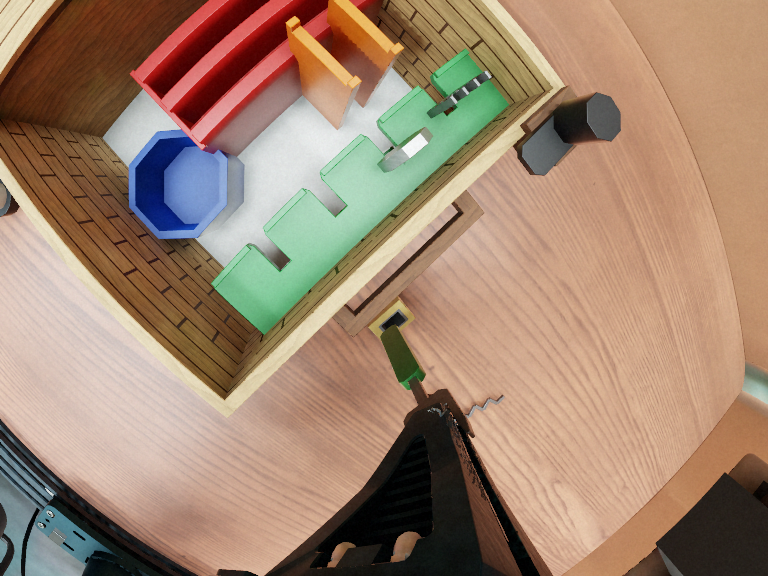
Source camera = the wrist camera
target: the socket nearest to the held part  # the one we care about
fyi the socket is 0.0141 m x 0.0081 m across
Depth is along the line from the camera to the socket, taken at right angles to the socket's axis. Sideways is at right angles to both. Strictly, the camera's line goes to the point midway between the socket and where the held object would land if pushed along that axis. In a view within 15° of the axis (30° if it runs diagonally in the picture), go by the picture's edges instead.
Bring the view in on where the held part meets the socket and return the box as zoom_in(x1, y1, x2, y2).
zoom_in(340, 290, 440, 390)
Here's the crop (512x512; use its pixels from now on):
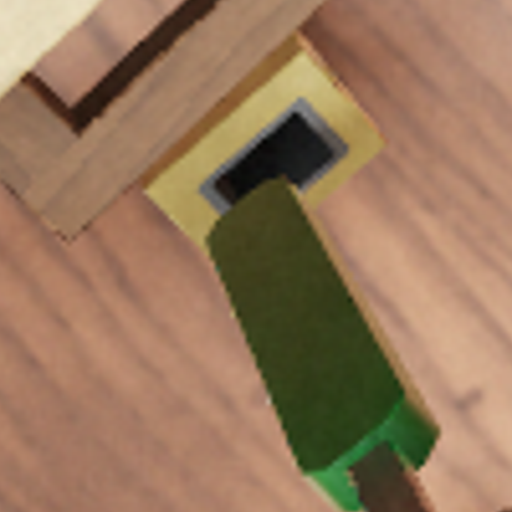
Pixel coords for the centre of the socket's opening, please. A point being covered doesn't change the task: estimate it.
(274, 169)
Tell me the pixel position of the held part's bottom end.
(255, 217)
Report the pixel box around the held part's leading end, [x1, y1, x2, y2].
[206, 172, 304, 262]
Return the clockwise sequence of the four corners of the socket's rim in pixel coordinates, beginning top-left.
(210, 184), (296, 109), (337, 154), (252, 228)
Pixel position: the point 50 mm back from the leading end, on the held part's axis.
(348, 406)
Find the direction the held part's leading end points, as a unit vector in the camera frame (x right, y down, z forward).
[-0.16, -0.24, 0.96]
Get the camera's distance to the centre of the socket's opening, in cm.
24.3 cm
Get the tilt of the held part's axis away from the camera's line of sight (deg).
23°
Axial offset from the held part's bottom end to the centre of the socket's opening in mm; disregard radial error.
15.1 mm
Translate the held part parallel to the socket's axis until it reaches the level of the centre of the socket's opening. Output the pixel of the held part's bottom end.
(232, 174)
